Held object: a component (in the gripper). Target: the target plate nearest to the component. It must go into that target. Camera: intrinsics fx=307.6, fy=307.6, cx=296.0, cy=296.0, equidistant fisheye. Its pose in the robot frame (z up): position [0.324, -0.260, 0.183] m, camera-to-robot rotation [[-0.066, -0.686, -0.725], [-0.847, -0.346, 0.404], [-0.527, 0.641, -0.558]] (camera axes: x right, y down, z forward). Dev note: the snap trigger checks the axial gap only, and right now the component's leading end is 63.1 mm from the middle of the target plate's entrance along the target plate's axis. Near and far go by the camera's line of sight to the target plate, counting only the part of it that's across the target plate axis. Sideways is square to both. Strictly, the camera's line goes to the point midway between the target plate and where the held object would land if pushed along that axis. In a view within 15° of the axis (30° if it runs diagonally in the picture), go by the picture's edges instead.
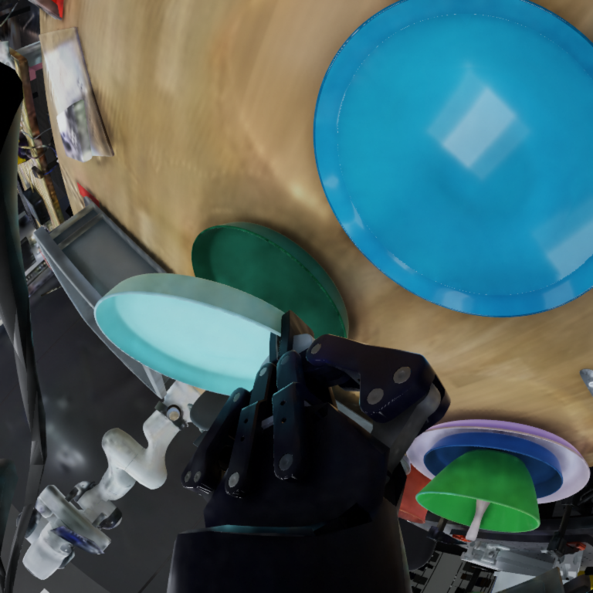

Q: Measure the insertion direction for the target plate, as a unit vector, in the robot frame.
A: [0.00, 0.00, -1.00]
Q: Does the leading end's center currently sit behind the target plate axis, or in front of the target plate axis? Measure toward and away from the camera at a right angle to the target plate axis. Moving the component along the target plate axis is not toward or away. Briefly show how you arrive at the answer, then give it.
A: Leading end at [211, 337], target plate at [260, 308]
Gap along the axis ≈ 63.1 mm
Pushed straight in, it lands at [257, 288]
Its miss has a component of 13.3 px toward the viewer
Scale that way ≈ 0.52 px/mm
Offset = 13.3 / 0.52 = 25.6 mm
Answer: In front
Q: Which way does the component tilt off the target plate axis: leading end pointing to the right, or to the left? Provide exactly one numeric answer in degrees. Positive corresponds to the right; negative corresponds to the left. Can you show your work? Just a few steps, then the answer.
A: Leading end at [211, 337]
20 mm back along its center line: [204, 360]
If it were straight, that would be at [195, 355]
The difference has a component of 10.3 px to the right
At about 1.29 px/mm, that's 10.3 / 1.29 = 8.0 mm
Its tail end leans asin(8.0 / 20) = 24° that way, so its leading end points to the left
Answer: -24
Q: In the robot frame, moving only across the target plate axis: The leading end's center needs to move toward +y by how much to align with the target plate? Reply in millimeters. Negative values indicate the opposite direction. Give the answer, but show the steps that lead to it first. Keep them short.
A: Move to the right ≈ 14.7 mm, along [-0.57, -0.82, 0.00]
Move away from the viewer ≈ 25.7 mm, along [-0.82, 0.57, 0.00]
y: 14.7 × -0.82 + 25.7 × 0.57 = 2.6 mm
Answer: 2.6
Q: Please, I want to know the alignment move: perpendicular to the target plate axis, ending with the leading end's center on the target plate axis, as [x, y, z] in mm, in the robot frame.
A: [-29.5, 2.6, 0.0]
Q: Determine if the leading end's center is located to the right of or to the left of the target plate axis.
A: Left
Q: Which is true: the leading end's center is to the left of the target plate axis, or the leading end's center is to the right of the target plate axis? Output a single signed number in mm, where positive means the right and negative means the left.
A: -14.7
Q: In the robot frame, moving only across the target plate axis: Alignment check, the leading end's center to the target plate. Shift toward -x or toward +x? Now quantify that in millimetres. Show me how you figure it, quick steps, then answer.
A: Move to the right ≈ 14.7 mm, along [-0.57, -0.82, 0.00]
Move away from the viewer ≈ 25.7 mm, along [-0.82, 0.57, 0.00]
x: 14.7 × -0.57 + 25.7 × -0.82 = -29.5 mm
Answer: -x, 29.5 mm
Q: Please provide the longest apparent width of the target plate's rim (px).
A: 186 px
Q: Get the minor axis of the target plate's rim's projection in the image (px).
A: 92 px
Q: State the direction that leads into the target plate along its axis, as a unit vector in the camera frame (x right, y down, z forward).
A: [0.53, -0.64, 0.56]
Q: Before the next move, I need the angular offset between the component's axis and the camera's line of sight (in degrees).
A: 68°
